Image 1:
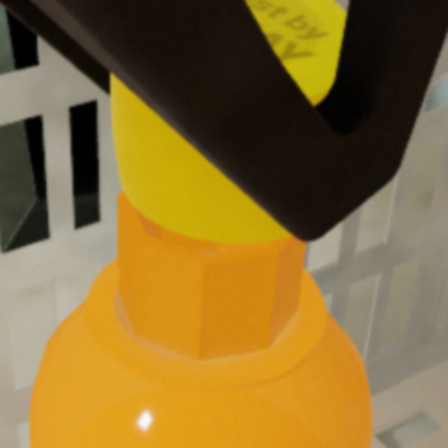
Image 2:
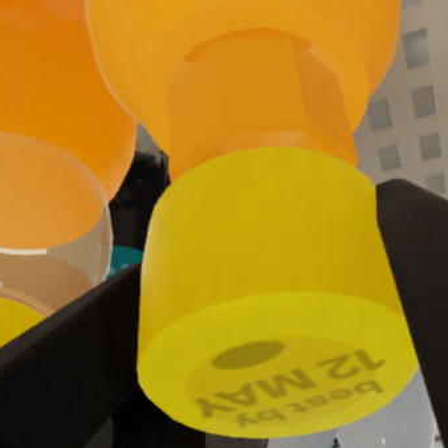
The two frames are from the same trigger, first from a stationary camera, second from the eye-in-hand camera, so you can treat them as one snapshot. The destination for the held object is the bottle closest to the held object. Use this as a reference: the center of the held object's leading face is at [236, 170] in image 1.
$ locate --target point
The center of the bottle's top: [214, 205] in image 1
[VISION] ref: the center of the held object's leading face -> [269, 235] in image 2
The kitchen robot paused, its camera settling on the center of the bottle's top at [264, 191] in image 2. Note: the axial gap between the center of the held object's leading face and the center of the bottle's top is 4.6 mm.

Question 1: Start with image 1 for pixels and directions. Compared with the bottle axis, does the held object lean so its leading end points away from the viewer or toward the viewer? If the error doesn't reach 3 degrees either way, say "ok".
ok
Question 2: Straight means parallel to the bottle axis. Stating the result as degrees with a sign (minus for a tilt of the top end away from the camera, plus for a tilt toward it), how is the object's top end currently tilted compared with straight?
+2°
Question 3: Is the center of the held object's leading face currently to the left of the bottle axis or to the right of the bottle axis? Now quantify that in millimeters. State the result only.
right, 2.4 mm
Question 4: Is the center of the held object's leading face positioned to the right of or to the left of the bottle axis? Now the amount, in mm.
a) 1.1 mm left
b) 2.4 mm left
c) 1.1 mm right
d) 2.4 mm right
d
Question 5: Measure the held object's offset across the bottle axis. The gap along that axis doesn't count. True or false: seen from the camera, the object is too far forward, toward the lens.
False
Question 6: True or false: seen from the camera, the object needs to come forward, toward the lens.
True
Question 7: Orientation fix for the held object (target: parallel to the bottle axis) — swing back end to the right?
yes
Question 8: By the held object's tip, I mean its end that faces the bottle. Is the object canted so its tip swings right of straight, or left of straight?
Right
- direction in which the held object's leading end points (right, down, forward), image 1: [-0.06, 0.72, 0.69]
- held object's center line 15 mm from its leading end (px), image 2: [279, 349]
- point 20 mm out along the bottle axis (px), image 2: [282, 344]
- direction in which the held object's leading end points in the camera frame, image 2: [-0.08, -0.73, 0.67]
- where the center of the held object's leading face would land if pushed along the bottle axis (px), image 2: [265, 205]
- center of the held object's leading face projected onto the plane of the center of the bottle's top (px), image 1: [234, 202]
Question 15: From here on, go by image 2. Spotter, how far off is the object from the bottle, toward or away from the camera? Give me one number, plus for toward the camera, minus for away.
-2.6 mm
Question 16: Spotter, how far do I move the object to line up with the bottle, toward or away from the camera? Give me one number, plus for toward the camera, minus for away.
+2.6 mm
